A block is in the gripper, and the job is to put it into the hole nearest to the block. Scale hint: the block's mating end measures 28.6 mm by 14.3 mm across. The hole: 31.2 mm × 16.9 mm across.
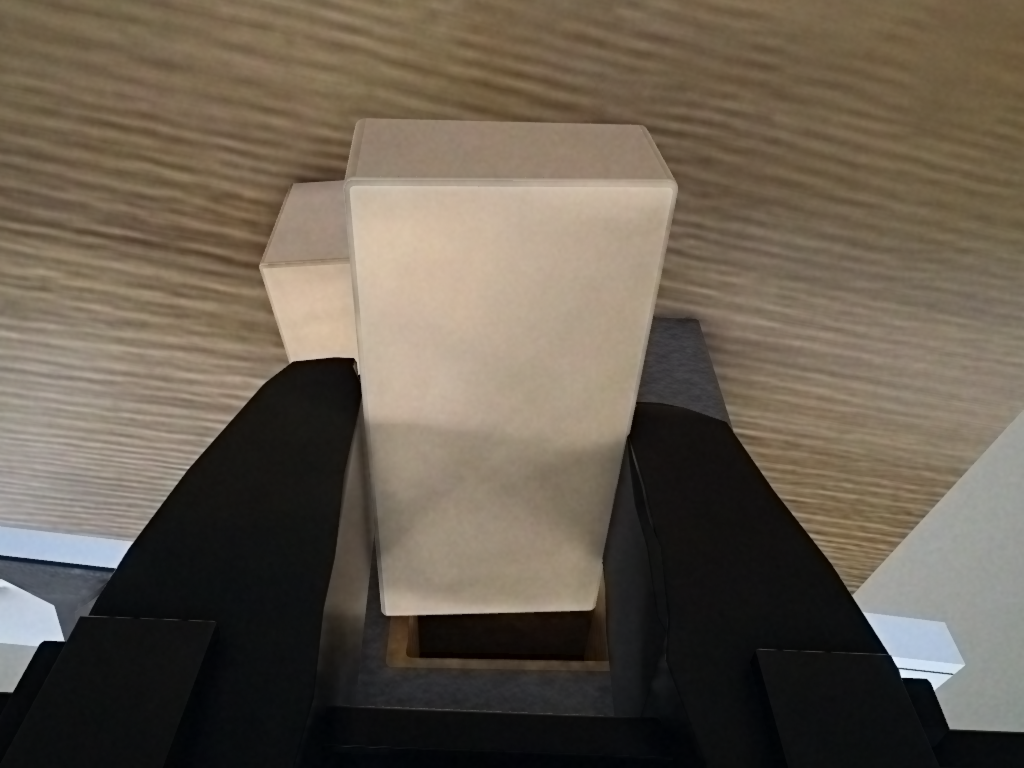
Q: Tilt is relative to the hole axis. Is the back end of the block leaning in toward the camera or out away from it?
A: away
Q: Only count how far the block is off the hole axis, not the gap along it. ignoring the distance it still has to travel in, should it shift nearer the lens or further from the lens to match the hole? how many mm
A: further from the lens, 5 mm
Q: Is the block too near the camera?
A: Yes
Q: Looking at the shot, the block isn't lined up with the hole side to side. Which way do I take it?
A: Right
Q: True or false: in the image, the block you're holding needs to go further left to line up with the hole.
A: False
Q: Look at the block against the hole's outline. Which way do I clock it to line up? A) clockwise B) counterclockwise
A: A
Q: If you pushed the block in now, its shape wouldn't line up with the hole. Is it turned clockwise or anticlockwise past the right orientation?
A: It's turned anticlockwise past it.
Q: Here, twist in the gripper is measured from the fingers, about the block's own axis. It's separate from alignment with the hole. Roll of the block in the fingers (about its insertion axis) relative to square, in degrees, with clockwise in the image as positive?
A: -6°
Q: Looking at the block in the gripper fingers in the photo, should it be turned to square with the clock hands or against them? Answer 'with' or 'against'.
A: with
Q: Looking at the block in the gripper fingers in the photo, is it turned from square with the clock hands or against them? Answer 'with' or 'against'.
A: against
